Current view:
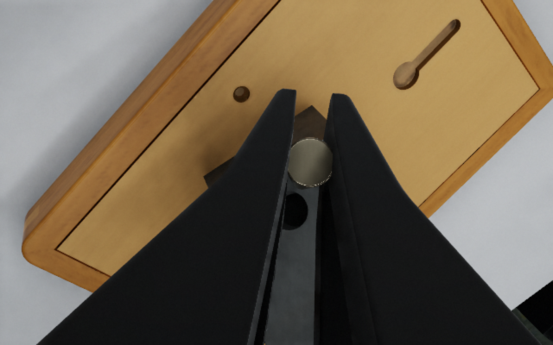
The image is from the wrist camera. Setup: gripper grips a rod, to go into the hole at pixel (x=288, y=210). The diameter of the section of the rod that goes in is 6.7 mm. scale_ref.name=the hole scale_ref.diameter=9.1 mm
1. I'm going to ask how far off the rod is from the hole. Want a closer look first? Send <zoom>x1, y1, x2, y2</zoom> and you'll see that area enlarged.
<zoom>240, 120, 400, 280</zoom>
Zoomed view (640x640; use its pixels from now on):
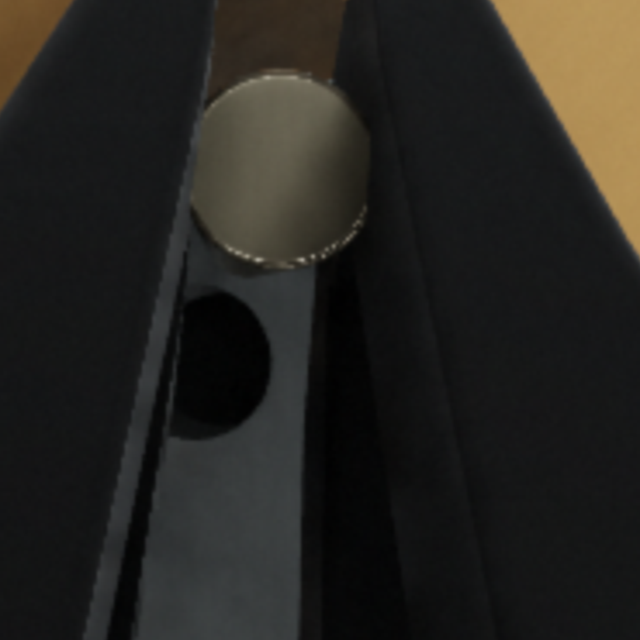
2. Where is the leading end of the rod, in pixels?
(247, 233)
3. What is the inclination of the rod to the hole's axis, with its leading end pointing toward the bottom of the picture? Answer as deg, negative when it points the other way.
0.6
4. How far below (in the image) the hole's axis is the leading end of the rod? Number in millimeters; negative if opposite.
-7
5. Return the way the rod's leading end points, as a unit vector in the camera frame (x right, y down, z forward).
[0.02, 0.07, 1.00]
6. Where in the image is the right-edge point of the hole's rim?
(272, 361)
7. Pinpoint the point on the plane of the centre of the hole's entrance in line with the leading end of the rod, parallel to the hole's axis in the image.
(251, 236)
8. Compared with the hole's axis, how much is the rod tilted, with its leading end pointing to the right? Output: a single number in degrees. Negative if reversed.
-4.9
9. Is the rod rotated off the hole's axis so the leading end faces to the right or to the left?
Left
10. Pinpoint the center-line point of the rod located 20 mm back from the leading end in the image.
(260, 207)
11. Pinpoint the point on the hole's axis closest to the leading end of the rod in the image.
(188, 362)
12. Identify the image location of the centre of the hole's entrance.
(193, 361)
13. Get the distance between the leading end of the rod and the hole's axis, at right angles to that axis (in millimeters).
8
